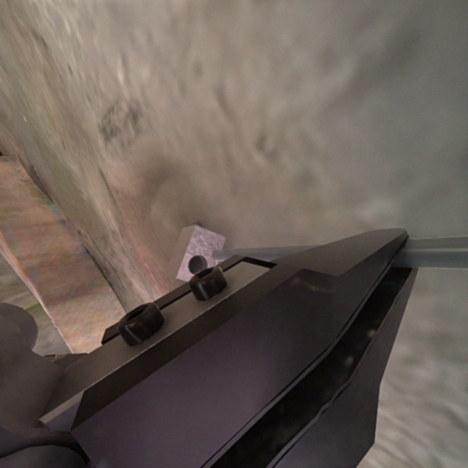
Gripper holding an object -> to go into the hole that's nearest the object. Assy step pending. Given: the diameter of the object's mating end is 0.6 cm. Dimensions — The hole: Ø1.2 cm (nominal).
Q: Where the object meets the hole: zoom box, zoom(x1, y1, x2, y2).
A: zoom(170, 200, 270, 300)
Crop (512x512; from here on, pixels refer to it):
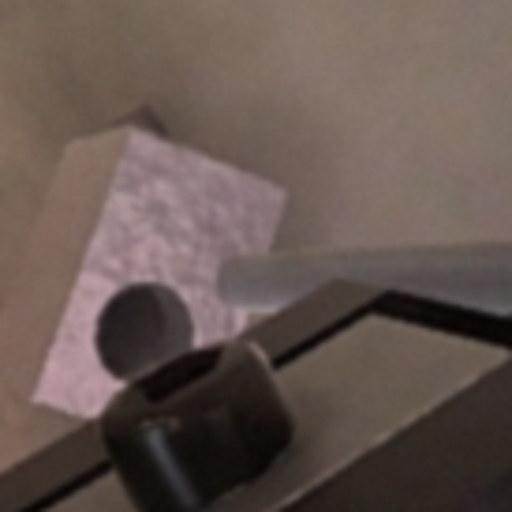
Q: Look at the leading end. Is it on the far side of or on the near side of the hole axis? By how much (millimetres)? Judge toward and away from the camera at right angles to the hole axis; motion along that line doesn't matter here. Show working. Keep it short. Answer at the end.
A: Leading end at (235,282), hole at (145,334)
Gap along the axis ≈ 15.1 mm
Pushed straight in, it lands at (189,277)
Its miss has a component of 31.4 px to the far side
Scale that way ≈ 8.21 px/mm
Offset = 31.4 / 8.21 = 3.8 mm
So: Far side, 3.8 mm
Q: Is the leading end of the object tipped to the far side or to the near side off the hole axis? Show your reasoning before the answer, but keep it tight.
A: Leading end at (235,282)
30 mm back along its center line: (405,280)
If it were straight, that would be at (370,297)
The difference has a component of 33.6 px to the far side
At about 10.66 px/mm, that's 33.6 / 10.66 = 3.2 mm
Its rear end leans asin(3.2 / 30) = 6° that way, so its leading end points to the near side
So: Near side
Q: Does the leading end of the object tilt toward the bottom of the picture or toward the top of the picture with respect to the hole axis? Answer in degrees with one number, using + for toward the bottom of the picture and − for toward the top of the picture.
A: 4
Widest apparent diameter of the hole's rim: 107 px
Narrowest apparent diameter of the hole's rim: 97 px
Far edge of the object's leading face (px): (260,287)
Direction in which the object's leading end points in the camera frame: [-0.54, 0.09, 0.84]
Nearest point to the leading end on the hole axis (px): (187,346)
